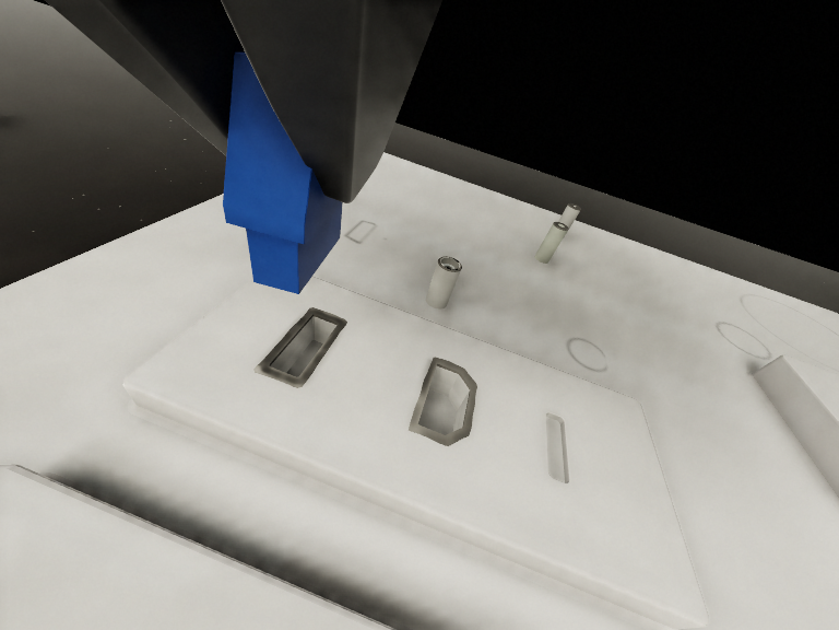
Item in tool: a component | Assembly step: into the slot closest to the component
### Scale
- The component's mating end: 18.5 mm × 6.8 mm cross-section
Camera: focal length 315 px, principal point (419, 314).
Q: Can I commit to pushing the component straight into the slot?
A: Not yet. Twist the component 7.8° clockwise, as seen from its rear end. Shift the component 0.6 mm right and 6.7 mm away from the camera. Then push it straight in.
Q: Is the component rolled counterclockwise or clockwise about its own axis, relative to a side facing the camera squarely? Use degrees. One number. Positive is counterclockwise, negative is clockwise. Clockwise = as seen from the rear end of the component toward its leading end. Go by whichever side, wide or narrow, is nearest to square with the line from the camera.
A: -23.7
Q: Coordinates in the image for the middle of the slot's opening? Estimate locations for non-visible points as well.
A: (306, 342)
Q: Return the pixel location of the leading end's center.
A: (302, 256)
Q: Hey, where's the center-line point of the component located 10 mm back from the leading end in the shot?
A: (301, 199)
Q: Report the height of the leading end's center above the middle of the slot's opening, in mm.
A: 29.8
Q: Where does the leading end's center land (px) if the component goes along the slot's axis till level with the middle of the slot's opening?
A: (303, 364)
